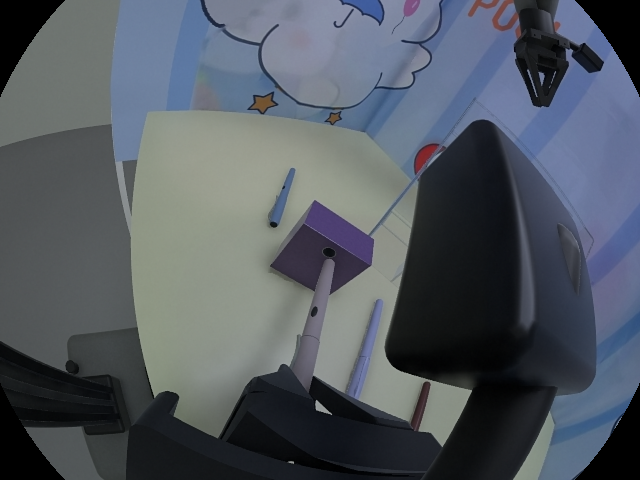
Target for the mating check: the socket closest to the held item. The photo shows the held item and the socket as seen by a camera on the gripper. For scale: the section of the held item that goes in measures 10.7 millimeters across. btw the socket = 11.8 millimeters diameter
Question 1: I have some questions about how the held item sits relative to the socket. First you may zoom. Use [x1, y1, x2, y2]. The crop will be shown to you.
[280, 230, 380, 330]
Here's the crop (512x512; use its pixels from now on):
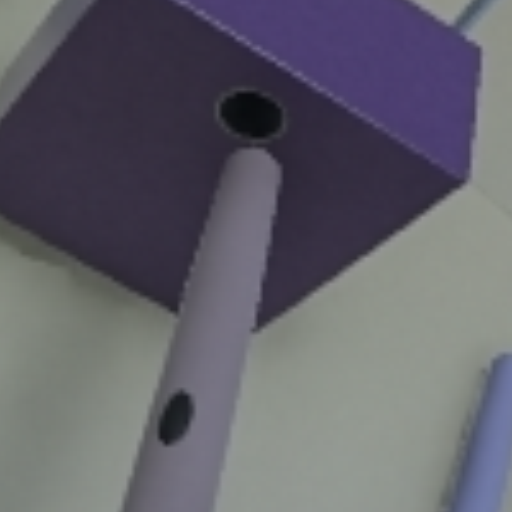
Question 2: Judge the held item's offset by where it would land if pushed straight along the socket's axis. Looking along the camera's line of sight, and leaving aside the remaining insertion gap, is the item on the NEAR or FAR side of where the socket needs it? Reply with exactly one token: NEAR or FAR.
FAR
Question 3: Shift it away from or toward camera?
Toward
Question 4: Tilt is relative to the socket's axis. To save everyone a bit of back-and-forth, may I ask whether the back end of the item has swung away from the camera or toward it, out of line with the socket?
Toward
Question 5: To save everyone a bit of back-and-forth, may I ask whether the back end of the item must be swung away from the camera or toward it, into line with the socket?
Away
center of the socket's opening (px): [251, 115]
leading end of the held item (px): [254, 164]
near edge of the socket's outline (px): [257, 93]
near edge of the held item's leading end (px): [259, 144]
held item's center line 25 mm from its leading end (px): [231, 259]
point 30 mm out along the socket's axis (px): [213, 244]
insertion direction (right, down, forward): [0.23, -0.66, 0.71]
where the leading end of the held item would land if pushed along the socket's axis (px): [262, 134]
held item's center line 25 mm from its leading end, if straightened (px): [223, 275]
